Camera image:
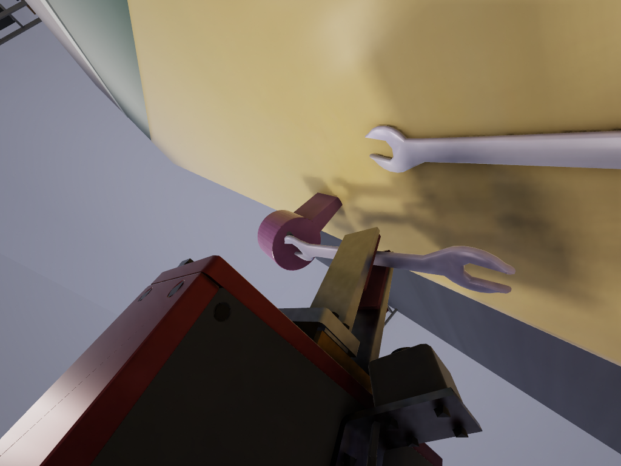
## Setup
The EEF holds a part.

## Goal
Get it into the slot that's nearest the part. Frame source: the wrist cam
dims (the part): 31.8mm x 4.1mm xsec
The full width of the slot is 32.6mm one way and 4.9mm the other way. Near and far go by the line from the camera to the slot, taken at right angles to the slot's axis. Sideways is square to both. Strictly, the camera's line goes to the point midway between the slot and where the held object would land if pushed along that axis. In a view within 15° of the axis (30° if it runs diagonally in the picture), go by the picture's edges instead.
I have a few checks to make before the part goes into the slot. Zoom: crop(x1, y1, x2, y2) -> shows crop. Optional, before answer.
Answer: crop(230, 200, 360, 330)
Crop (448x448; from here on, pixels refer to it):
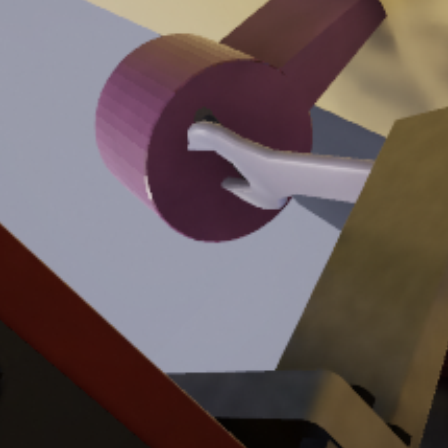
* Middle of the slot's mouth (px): (233, 153)
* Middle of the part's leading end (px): (206, 162)
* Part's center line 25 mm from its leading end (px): (256, 169)
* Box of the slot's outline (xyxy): [201, 114, 263, 189]
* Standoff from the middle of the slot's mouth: 15.4 mm
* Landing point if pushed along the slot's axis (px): (183, 146)
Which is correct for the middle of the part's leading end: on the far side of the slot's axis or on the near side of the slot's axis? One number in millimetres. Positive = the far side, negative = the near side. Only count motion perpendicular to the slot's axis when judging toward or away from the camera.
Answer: -16.3
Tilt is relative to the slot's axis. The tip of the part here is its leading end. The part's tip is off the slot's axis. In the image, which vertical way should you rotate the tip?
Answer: Up
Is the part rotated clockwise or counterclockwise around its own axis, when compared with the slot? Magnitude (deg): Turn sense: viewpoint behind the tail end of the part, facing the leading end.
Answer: Clockwise, 1.4 degrees
